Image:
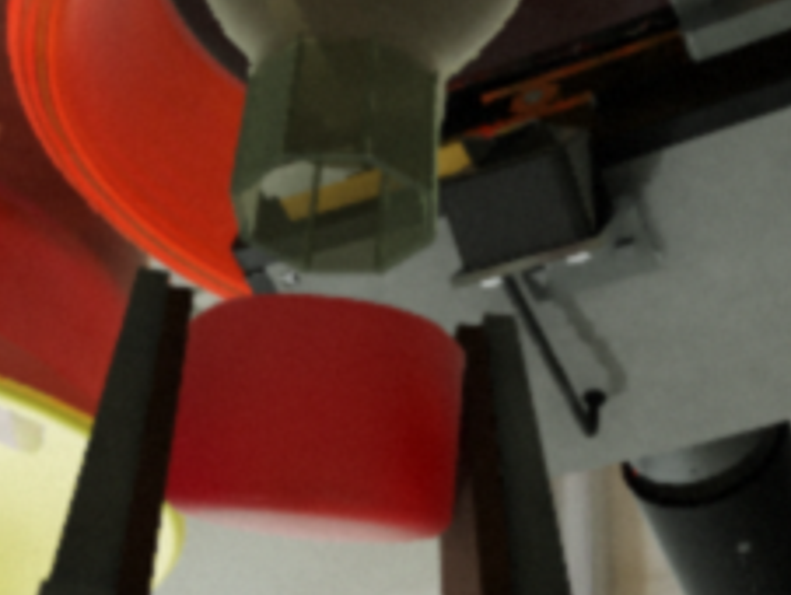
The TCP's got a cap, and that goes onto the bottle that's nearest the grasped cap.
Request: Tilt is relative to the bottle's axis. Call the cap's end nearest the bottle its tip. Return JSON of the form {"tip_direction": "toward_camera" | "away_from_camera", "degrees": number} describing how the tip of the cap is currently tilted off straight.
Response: {"tip_direction": "toward_camera", "degrees": 18}
